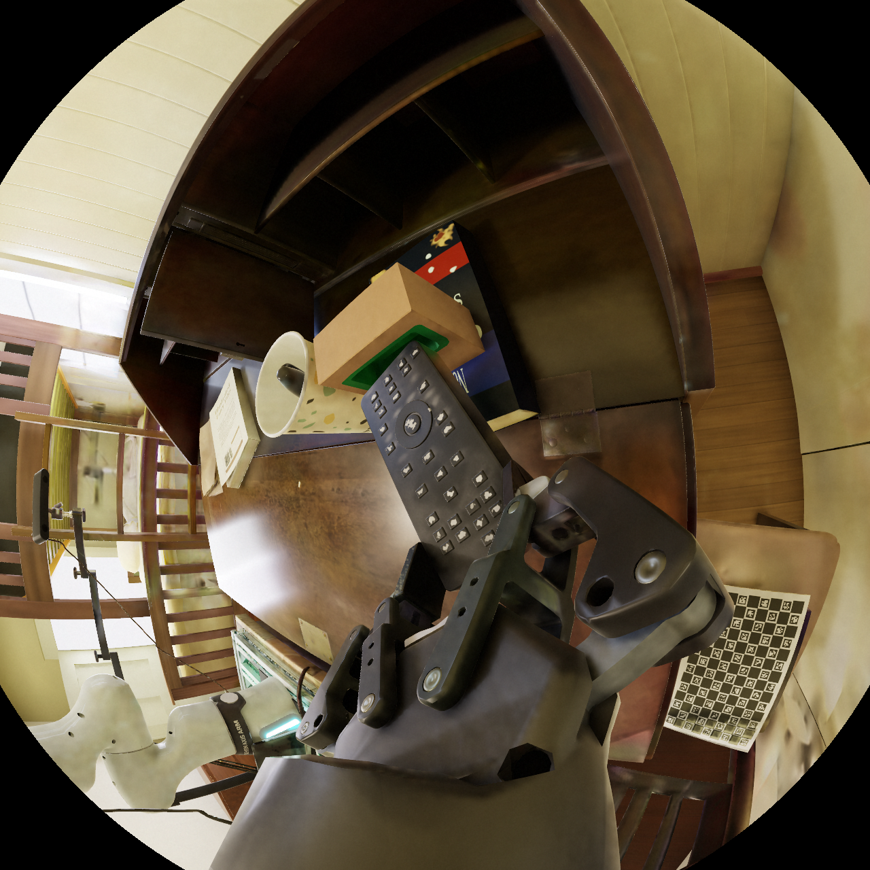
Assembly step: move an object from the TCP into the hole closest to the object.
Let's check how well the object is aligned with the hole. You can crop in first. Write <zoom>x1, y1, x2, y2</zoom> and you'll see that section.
<zoom>250, 230, 620, 600</zoom>
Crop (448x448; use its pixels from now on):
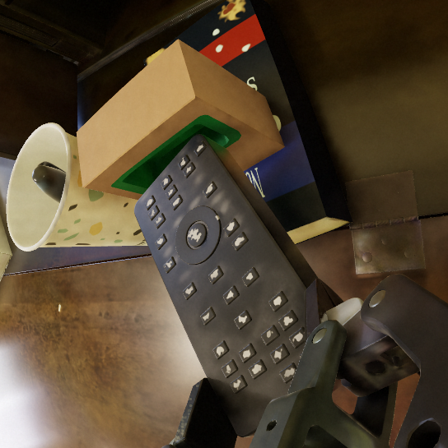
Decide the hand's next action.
Tilt the object's back end 10.9 deg to the left and 17.1 deg away from the viewer, pivoting on its leading end. Then guide it straight in.
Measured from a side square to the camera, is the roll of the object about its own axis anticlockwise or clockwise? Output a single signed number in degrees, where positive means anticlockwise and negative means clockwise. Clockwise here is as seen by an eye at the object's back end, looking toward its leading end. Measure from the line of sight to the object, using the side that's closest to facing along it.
26.4
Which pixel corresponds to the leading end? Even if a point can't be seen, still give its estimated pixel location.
x=178, y=176
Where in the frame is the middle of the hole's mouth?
x=174, y=160
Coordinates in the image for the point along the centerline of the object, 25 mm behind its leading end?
x=195, y=207
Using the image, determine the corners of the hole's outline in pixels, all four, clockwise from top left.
x=119, y=181, x=197, y=122, x=232, y=139, x=156, y=191
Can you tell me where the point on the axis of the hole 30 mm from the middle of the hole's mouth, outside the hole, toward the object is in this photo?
x=186, y=208
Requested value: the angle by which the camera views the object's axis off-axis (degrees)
45.3
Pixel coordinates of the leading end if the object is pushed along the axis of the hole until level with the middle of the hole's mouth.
x=174, y=160
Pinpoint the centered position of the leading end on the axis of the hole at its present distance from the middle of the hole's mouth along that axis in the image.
x=178, y=176
